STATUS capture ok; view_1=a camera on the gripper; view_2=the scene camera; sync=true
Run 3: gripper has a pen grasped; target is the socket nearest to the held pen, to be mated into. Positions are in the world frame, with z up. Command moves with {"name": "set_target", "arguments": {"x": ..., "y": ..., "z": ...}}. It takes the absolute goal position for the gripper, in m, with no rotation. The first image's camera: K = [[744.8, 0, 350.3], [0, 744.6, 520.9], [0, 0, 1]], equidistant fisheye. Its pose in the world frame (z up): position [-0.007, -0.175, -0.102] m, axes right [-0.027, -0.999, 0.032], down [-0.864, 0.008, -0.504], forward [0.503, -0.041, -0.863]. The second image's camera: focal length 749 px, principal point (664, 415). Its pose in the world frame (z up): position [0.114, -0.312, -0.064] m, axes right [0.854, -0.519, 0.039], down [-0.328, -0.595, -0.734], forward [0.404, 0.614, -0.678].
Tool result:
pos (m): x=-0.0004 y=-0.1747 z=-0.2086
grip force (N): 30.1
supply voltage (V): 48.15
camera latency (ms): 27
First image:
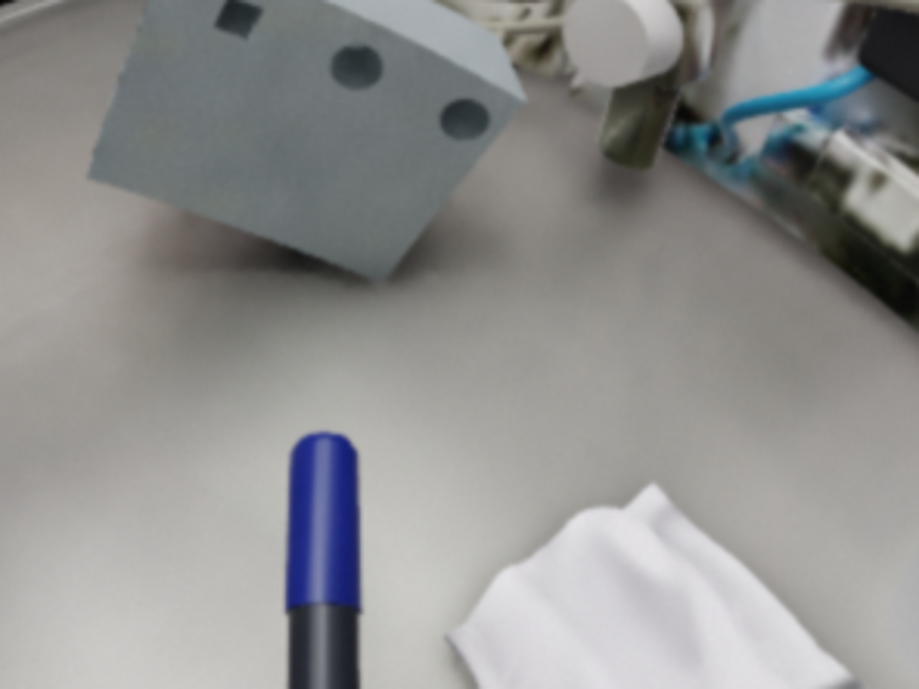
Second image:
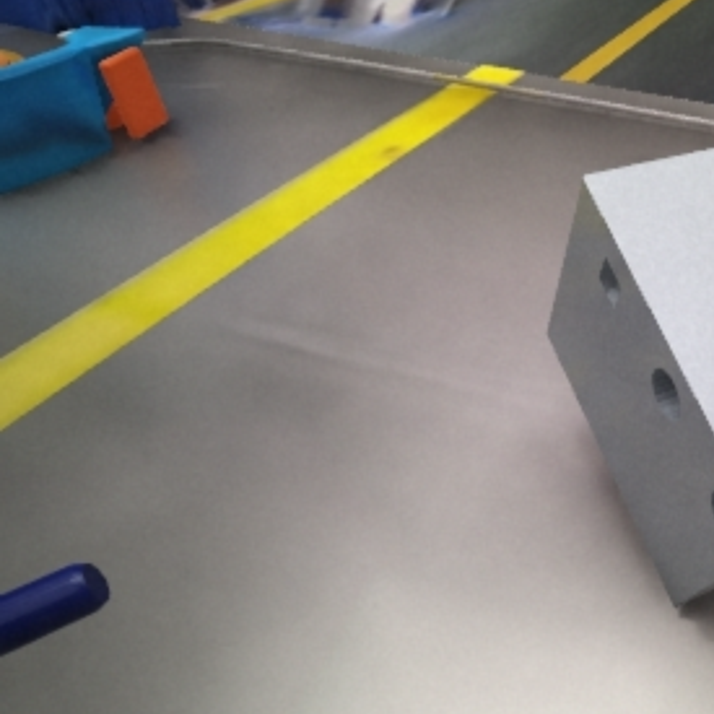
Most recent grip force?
30.1 N
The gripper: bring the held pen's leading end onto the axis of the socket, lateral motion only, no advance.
{"name": "set_target", "arguments": {"x": -0.0006, "y": -0.1812, "z": -0.2052}}
